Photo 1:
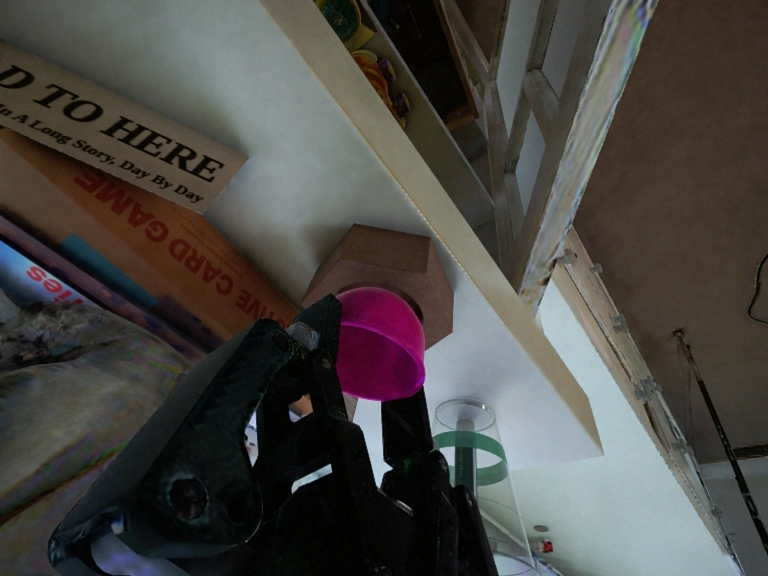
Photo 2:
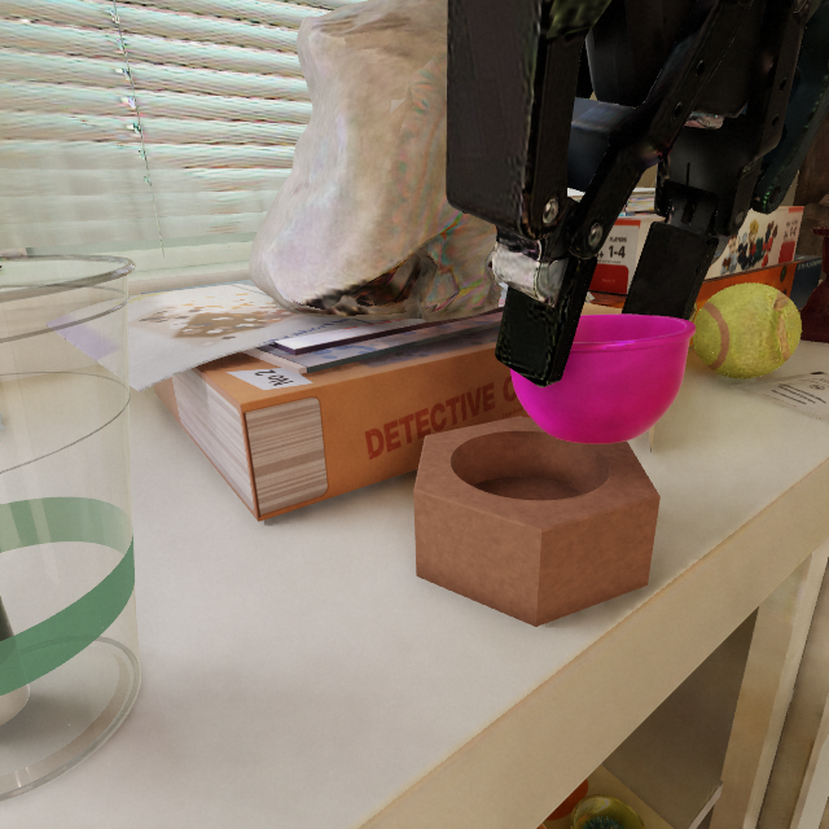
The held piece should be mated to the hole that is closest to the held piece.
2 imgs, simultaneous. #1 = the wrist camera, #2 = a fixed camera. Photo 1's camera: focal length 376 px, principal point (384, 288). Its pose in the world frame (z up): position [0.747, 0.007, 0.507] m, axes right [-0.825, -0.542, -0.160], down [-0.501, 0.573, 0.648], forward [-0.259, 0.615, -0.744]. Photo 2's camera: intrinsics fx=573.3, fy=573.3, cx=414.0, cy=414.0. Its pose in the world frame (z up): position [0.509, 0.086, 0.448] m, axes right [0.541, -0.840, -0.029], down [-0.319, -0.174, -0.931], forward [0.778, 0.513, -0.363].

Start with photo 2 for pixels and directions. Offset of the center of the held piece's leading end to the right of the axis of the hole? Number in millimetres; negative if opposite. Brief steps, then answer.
Leading end at (593, 428), hole at (528, 461)
Gap along the axis ≈ 14.2 mm
Pushed straight in, it lands at (590, 465)
Its miss has a component of 61.8 px to the right
Scale that way ≈ 2.91 px/mm
Offset = 61.8 / 2.91 = 21.2 mm
Final answer: 21.2
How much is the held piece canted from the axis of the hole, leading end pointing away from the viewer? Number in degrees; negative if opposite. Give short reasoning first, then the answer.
If it were straight, the held piece would be seen about 68° from end-on
It's seen about 72° from end-on
Its back end leans 72 - 68 = 4° away from the viewer, so its leading end points toward the viewer
Final answer: -4
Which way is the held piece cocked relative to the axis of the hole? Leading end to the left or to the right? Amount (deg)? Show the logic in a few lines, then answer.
Leading end at (593, 428)
30 mm back along its center line: (594, 340)
If it were straight, that would be at (601, 342)
The difference has a component of 7.0 px to the left
At about 3.22 px/mm, that's 7.0 / 3.22 = 2.2 mm
Its back end leans asin(2.2 / 30) = 4° that way, so its leading end points to the right
Final answer: Right, 4 degrees
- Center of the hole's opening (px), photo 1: (375, 318)
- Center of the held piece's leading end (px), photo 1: (379, 310)
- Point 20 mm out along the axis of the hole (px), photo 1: (369, 344)
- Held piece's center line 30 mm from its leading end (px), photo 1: (362, 357)
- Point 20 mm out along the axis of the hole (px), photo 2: (530, 409)
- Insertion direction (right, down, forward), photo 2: [0.03, 0.93, 0.36]
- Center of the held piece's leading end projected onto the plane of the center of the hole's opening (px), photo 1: (383, 292)
